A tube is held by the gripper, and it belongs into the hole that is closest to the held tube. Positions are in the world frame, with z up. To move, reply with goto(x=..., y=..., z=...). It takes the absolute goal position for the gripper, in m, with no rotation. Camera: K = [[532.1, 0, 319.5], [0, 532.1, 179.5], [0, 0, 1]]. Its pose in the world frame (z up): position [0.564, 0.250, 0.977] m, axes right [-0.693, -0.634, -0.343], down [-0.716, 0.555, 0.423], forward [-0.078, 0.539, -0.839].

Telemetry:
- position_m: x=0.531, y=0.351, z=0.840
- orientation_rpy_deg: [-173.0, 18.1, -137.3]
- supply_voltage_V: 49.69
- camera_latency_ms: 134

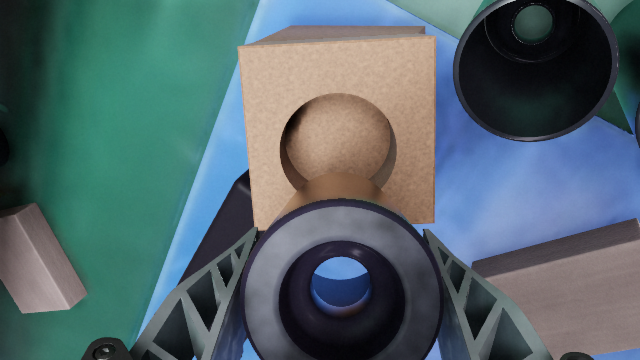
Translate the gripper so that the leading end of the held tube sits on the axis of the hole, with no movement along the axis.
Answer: goto(x=0.556, y=0.328, z=0.835)

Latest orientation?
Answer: [-173.0, 18.1, -137.3]

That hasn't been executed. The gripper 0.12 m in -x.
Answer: goto(x=0.411, y=0.351, z=0.840)
